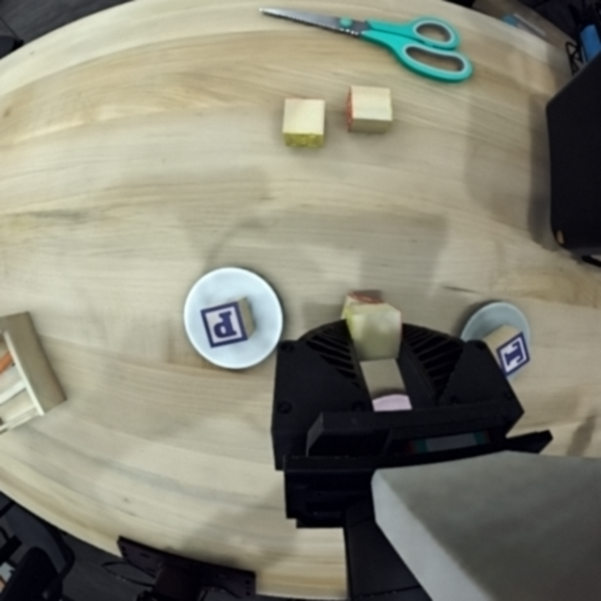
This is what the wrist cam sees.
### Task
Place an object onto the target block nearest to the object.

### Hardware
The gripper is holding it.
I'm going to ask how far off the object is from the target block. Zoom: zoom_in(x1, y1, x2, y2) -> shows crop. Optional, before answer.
zoom_in(300, 260, 410, 370)
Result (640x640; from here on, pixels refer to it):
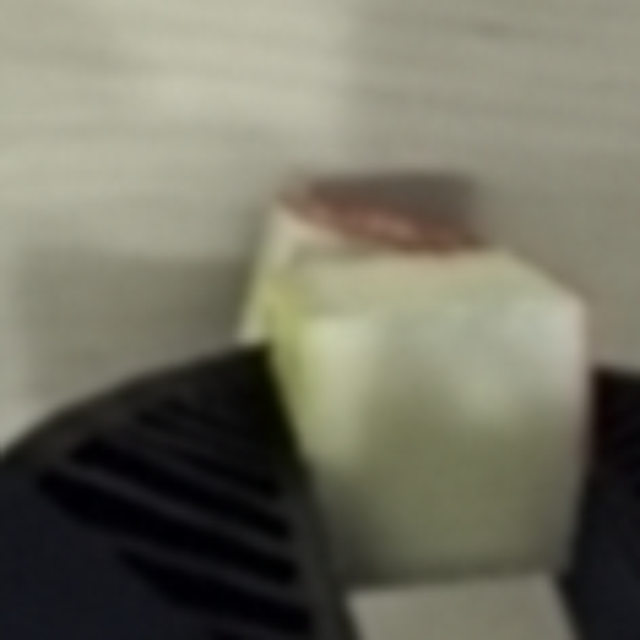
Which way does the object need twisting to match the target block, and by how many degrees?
Clockwise, 16°
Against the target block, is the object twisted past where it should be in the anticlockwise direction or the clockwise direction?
anticlockwise
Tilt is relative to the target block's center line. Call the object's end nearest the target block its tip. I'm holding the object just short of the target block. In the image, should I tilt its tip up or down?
Down
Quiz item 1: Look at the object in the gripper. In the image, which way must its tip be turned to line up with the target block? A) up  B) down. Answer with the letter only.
B
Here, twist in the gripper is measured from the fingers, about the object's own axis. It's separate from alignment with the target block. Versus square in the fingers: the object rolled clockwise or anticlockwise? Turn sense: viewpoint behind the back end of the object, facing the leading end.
anticlockwise
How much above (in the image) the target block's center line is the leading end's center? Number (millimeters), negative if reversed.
0
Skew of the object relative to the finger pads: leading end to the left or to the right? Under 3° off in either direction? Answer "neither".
neither
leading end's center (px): [390, 381]
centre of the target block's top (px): [384, 364]
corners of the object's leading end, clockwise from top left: [259, 267], [512, 249], [513, 488], [268, 510]
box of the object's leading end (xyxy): [259, 249, 513, 510]
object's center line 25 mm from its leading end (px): [442, 440]
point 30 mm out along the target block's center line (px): [430, 420]
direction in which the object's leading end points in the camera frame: [-0.01, -0.17, 0.99]
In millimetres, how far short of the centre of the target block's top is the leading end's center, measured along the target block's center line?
Can't tell exactly when looking along the axis: probably 0 to 22 mm. A look from the side would settle it.
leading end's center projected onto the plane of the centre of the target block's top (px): [378, 365]
